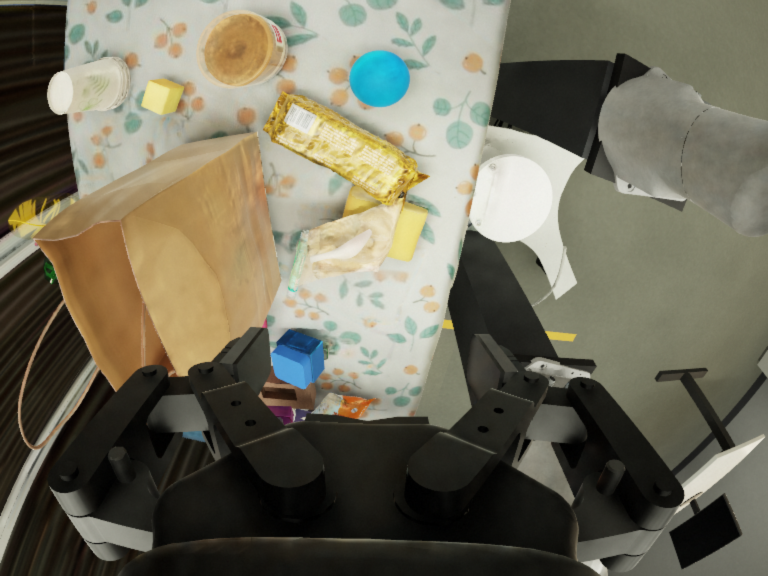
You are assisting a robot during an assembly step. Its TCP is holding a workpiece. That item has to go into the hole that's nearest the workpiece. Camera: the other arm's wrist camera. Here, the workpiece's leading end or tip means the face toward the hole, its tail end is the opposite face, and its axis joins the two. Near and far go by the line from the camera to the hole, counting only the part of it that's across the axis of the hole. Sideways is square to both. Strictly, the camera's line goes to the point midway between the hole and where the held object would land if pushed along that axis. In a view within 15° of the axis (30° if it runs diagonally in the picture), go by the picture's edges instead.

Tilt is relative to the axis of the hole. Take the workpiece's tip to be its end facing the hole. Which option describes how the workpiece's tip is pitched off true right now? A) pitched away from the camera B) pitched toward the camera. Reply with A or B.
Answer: B

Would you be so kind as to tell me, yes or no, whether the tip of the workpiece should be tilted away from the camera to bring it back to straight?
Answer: Yes

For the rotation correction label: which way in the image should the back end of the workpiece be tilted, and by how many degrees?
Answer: Left, 6.7°

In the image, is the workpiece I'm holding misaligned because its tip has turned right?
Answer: No

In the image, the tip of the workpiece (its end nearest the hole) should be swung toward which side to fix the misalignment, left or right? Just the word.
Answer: right
